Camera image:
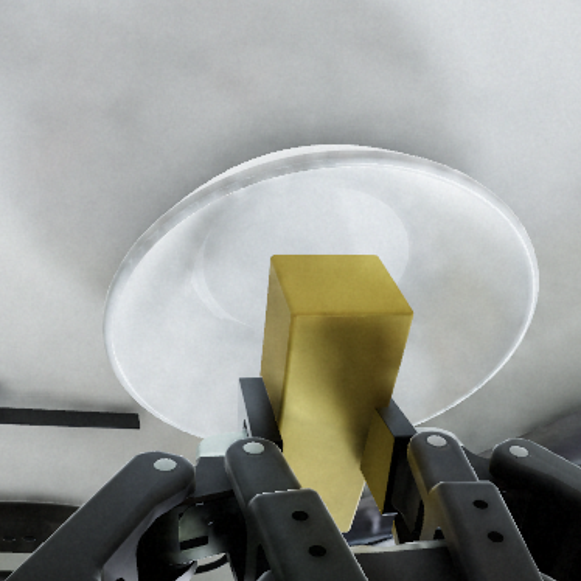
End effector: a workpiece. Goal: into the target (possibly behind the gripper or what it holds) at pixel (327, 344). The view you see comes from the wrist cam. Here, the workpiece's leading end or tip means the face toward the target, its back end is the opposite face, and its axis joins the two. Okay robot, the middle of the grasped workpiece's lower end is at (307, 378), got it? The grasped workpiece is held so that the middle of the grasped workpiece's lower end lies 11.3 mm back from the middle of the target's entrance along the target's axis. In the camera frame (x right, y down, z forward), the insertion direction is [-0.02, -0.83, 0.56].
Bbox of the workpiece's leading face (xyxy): [249, 251, 379, 473]
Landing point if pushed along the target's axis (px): (301, 348)
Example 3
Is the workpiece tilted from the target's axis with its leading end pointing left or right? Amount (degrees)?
4° left
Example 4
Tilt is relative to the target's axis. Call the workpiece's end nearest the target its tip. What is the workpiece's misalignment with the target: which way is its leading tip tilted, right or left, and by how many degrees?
Left, 4 degrees
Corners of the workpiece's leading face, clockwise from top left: (269, 251), (379, 253), (331, 470), (249, 473)
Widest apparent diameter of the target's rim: 415 px
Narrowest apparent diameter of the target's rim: 273 px
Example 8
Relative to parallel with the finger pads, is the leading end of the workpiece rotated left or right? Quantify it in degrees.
1° left
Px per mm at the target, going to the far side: 2.0
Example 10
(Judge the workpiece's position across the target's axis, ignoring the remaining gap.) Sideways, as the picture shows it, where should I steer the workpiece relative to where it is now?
Further right
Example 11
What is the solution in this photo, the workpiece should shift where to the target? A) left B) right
B
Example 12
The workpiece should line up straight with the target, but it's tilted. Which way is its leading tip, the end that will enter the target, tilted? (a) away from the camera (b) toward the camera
a
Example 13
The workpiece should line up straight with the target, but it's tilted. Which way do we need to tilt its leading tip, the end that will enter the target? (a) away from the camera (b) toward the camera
b
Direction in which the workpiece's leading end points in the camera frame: [-0.02, -0.67, 0.74]
